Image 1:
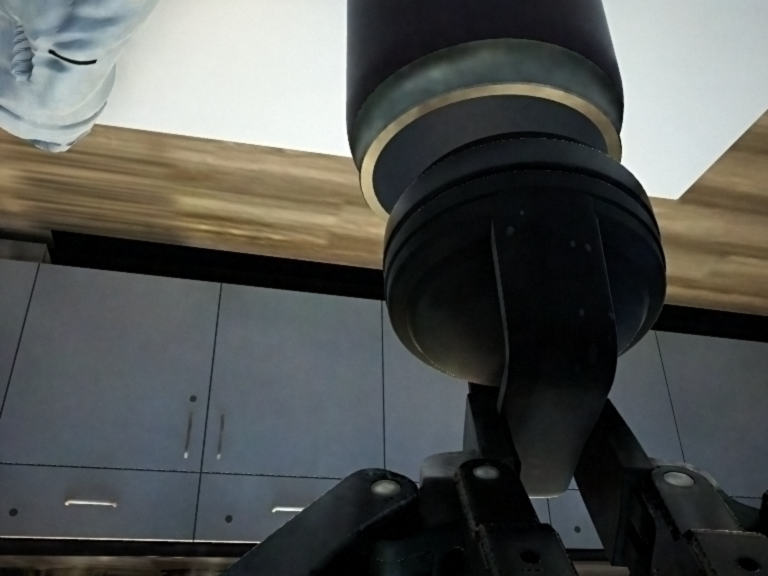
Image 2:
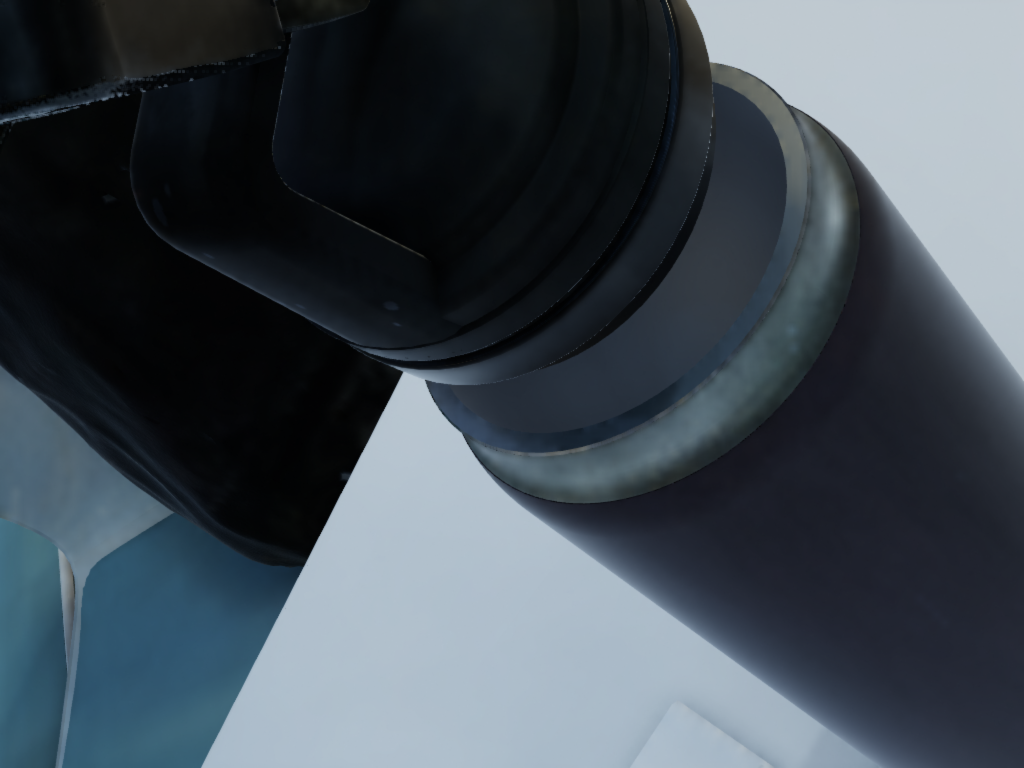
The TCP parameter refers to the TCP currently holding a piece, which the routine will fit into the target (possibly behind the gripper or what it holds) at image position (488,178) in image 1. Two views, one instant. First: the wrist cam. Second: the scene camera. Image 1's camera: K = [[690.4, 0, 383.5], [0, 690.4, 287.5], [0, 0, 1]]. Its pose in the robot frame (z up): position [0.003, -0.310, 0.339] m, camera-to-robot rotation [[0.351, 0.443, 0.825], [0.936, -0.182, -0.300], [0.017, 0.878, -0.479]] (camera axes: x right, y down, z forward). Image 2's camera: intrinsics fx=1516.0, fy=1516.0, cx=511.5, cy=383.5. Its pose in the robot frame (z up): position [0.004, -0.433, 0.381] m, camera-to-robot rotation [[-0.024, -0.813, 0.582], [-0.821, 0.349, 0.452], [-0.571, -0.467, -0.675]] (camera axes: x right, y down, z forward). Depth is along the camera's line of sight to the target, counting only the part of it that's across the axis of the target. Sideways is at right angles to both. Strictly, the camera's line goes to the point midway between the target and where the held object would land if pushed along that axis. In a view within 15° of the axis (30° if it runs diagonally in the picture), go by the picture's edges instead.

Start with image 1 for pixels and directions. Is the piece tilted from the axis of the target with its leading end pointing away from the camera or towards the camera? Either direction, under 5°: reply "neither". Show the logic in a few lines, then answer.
If it were straight, the piece would be seen about 57° from end-on
It's seen about 44° from end-on
Its rear end leans 57 - 44 = 13° towards the camera, so its leading end points away from the camera
=> Away

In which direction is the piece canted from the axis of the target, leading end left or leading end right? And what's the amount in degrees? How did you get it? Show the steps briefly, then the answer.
Leading end at [512, 227]
50 mm back along its center line: [530, 363]
If it were straight, that would be at [532, 383]
The difference has a component of 0.6 px left
At about 3.92 px/mm, that's 0.6 / 3.92 = 0.2 mm
Its rear end leans asin(0.2 / 50) = 0° that way
=> 0°

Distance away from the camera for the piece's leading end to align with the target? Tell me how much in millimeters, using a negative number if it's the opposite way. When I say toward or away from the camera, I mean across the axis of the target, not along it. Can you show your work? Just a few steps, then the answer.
Image 1: leading end at [512, 227], target at [488, 178]
Image 2: leading end at [531, 175], target at [598, 247]
Let g be the gap along the axis, d the offset away from image 1's camera, and s the offset to the right in image 1
s ≈ 5.5 mm
In image 1 it looks 15.5 mm out along the axis: 0.8 g + 0.6 d - 0.01 s = 15.5
In image 2 it looks -0.6 mm across the axis (down is positive): -0.62 d + 0.79 s = -0.6
Solving: g = 13.5 mm, d = 8.0 mm
=> -8.0
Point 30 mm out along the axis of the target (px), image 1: [497, 263]
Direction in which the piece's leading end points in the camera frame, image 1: [0.04, -0.75, 0.66]
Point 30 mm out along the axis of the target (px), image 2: [496, 146]
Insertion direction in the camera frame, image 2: [0.57, 0.47, 0.68]
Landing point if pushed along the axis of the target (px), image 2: [574, 218]
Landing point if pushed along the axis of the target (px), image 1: [508, 191]
